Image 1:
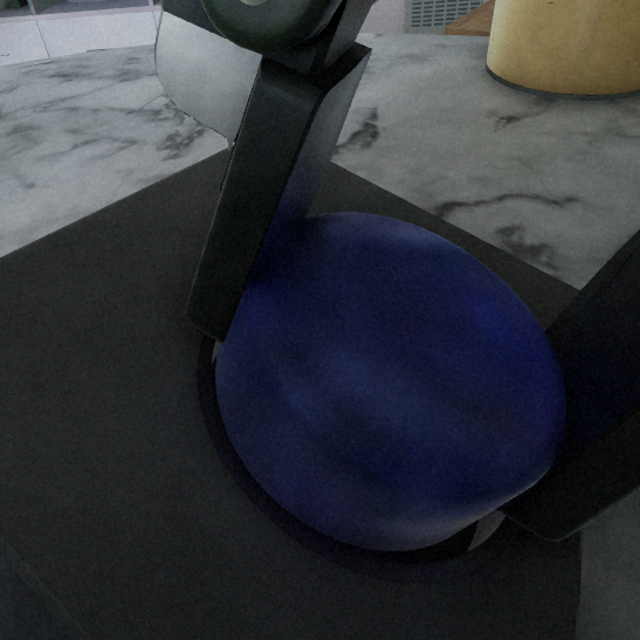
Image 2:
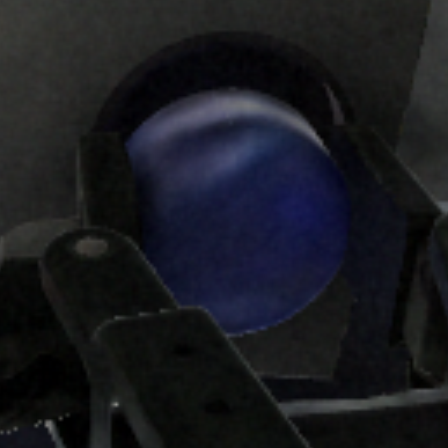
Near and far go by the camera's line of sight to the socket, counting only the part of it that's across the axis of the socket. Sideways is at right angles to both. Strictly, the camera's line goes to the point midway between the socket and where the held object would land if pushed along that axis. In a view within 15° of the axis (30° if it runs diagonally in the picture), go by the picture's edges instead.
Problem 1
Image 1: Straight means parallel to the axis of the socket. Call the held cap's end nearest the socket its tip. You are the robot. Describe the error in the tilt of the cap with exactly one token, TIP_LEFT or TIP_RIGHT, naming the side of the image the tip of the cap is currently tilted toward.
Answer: TIP_LEFT
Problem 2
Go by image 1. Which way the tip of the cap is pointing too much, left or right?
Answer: It points too much to the left.
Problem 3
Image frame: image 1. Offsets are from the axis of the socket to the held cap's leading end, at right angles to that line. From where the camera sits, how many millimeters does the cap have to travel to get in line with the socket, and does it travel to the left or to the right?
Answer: 0.8 mm, to the right
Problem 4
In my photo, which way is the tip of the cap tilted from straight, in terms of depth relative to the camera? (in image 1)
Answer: Away from the camera
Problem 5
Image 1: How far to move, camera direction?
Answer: 3.8 mm away from the camera.
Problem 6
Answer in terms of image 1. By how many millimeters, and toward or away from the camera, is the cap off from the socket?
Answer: 3.8 mm toward the camera.
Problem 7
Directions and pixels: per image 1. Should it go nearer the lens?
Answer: No
